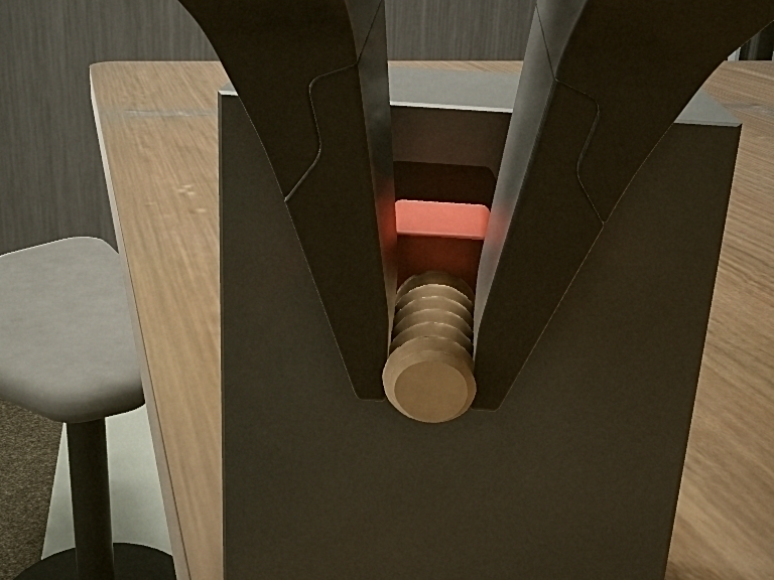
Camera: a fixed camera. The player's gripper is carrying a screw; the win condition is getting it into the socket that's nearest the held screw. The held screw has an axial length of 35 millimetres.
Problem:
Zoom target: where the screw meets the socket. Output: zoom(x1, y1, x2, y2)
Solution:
zoom(240, 80, 630, 470)
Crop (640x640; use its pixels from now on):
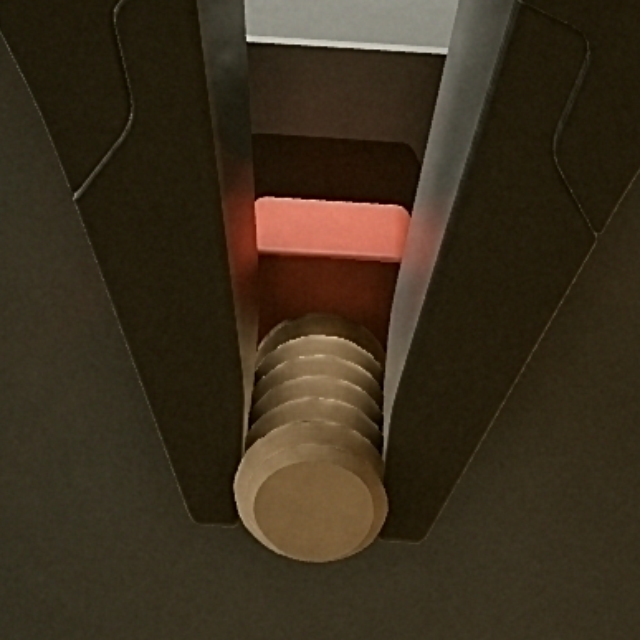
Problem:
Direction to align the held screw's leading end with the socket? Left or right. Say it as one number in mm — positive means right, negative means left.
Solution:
-0.8
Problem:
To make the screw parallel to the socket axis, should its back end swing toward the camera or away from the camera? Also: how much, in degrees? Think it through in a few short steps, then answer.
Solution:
If it were straight, the screw would be seen about 20° from end-on
It's seen about 28° from end-on
Its back end leans 28 - 20 = 8° away from the camera, so its leading end points toward the camera
Answer: 8° toward
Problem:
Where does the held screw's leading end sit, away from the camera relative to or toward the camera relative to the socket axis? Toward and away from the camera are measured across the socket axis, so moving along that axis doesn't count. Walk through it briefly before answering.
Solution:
Leading end at [324, 310], socket at [320, 271]
Gap along the axis ≈ 4.5 mm
Pushed straight in, it lands at [325, 295]
Its miss has a component of 23.3 px away from the camera
Scale that way ≈ 9.47 px/mm
Offset = 23.3 / 9.47 = 2.5 mm
Answer: away
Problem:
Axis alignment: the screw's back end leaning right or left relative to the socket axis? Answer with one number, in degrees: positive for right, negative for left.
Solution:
1
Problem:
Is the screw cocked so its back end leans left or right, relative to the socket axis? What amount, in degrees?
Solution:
1° right
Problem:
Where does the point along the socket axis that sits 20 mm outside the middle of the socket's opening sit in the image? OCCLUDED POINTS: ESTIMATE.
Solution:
[311, 341]
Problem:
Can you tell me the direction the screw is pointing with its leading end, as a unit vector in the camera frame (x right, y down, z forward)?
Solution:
[0.08, -0.48, 0.87]
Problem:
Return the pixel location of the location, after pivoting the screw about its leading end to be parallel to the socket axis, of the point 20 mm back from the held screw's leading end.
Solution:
[315, 387]
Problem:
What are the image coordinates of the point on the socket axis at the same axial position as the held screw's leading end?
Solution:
[318, 285]
